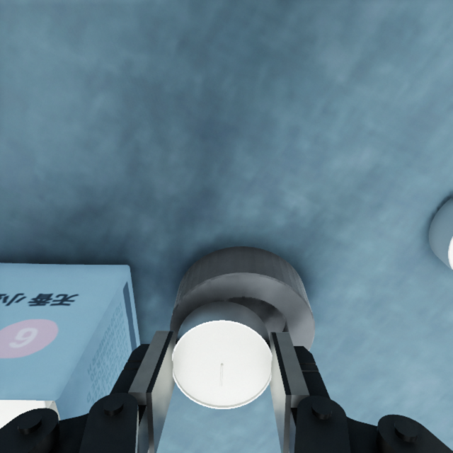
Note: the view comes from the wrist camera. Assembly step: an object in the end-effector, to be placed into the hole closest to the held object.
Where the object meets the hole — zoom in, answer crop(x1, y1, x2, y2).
crop(80, 203, 330, 453)
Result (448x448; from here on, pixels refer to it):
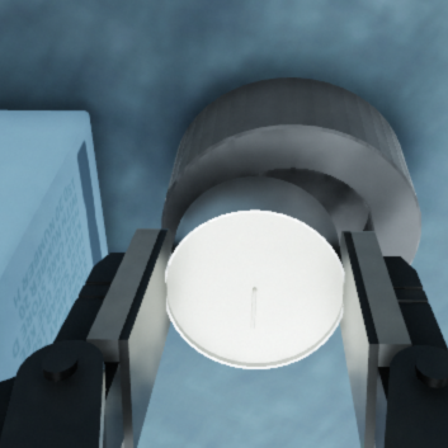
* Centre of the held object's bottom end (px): (256, 250)
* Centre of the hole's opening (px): (290, 235)
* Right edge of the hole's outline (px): (374, 236)
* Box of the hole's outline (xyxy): [208, 168, 374, 295]
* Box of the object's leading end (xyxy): [174, 175, 339, 320]
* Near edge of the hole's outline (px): (291, 168)
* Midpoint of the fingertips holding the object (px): (254, 284)
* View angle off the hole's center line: 43°
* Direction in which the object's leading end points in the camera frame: [0.02, -0.25, 0.97]
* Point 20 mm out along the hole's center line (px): (293, 304)
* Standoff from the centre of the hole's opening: 0.51 cm
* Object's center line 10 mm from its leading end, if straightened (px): (255, 284)
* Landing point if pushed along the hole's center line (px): (257, 234)

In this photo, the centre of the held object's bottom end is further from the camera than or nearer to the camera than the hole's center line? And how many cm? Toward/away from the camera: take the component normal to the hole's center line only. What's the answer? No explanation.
Nearer, 0.04 cm

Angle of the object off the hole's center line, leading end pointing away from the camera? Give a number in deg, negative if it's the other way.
11
